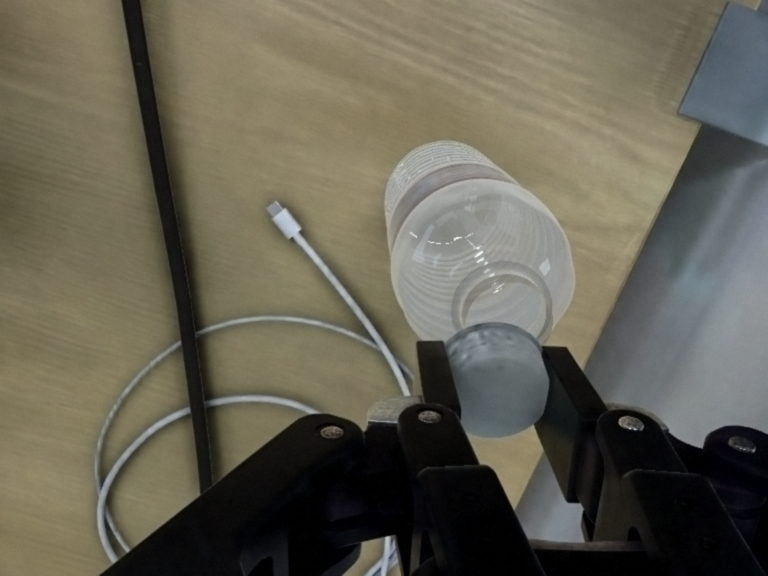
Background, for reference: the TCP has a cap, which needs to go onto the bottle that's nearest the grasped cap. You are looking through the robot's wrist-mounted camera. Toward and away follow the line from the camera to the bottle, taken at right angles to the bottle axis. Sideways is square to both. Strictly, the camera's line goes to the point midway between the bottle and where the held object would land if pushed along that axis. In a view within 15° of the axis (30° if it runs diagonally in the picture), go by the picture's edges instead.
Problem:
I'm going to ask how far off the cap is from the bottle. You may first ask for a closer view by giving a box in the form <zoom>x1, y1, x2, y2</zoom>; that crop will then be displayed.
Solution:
<zoom>390, 260, 620, 490</zoom>
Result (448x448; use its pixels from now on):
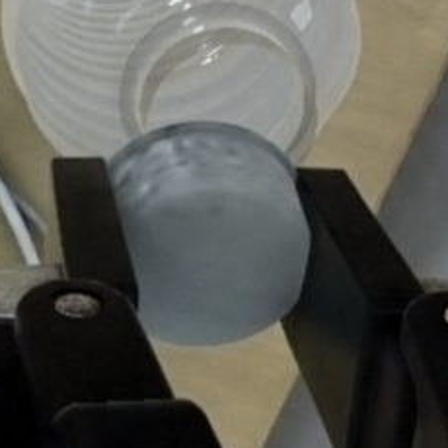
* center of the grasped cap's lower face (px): [193, 212]
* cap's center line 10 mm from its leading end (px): [205, 259]
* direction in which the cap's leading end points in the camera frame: [-0.01, -0.49, 0.87]
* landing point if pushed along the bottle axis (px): [161, 129]
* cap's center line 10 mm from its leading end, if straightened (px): [207, 247]
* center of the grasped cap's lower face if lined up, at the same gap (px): [263, 186]
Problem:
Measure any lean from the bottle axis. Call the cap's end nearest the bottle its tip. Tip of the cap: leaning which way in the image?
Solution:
Right
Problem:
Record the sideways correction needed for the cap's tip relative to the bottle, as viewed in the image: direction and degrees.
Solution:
Left, 5°
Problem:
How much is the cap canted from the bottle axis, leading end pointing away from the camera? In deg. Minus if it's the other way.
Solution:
-9
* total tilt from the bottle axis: 10 degrees
